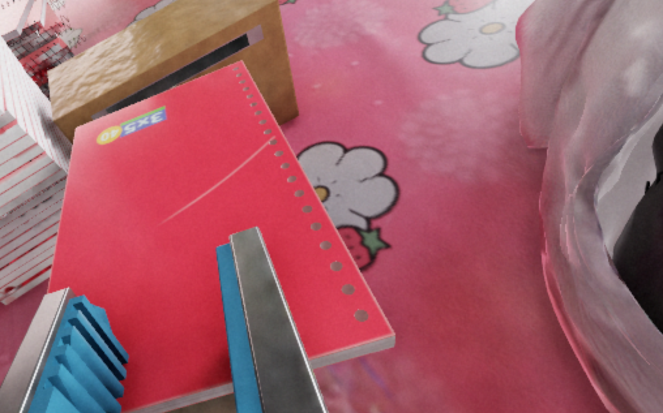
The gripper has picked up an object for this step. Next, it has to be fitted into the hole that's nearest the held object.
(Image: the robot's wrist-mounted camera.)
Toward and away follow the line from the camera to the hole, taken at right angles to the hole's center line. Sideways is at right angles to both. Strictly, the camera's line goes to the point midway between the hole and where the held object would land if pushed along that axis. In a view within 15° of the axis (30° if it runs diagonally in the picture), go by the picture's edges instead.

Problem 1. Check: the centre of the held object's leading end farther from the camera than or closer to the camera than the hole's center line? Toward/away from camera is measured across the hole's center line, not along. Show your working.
Leading end at (158, 100), hole at (177, 77)
Gap along the axis ≈ 26.7 mm
Pushed straight in, it lands at (145, 75)
Its miss has a component of 18.6 px closer to the camera
Scale that way ≈ 1.89 px/mm
Offset = 18.6 / 1.89 = 9.8 mm
=> Closer
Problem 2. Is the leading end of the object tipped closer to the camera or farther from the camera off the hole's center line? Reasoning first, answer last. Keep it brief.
Leading end at (158, 100)
50 mm back along its center line: (168, 167)
If it were straight, that would be at (192, 164)
The difference has a component of 9.0 px closer to the camera
At about 2.2 px/mm, that's 9.0 / 2.2 = 4.1 mm
Its back end leans asin(4.1 / 50) = 5° that way, so its leading end points farther from the camera
=> Farther
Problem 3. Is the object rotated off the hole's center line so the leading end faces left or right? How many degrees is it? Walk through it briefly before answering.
Leading end at (158, 100)
50 mm back along its center line: (168, 167)
If it were straight, that would be at (192, 164)
The difference has a component of 22.3 px left
At about 2.8 px/mm, that's 22.3 / 2.8 = 8.0 mm
Its back end leans asin(8.0 / 50) = 9° that way, so its leading end points right
=> Right, 9°
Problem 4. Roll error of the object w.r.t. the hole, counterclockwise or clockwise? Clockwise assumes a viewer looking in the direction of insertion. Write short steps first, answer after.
Across its leading end, its midline runs from (79, 132) to (243, 66)
Matched to the hole, that would run from (80, 134) to (243, 63)
So it's rolled about 2° clockwise
=> Clockwise
